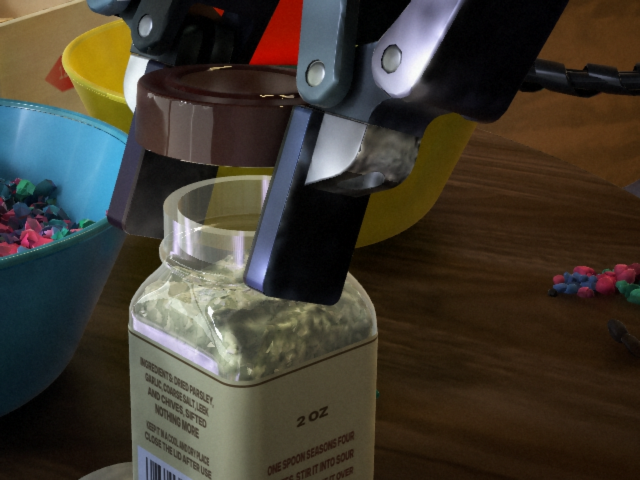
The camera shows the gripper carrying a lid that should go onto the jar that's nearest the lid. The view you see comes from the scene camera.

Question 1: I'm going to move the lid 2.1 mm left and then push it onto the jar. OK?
Not yet. That move goes the wrong way. Tilt the lid's rear end 3° left and 4° towards the camera, pivoting on its lower end. Shift the lid 2.1 mm right. Then push it straight on.
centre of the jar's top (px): (252, 204)
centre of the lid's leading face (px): (242, 141)
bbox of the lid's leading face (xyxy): [135, 117, 349, 168]
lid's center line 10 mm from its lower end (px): (244, 94)
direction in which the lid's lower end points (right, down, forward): [-0.05, 0.96, 0.29]
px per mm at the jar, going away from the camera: 1.6
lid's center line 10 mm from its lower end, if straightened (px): (242, 95)
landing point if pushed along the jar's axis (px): (242, 204)
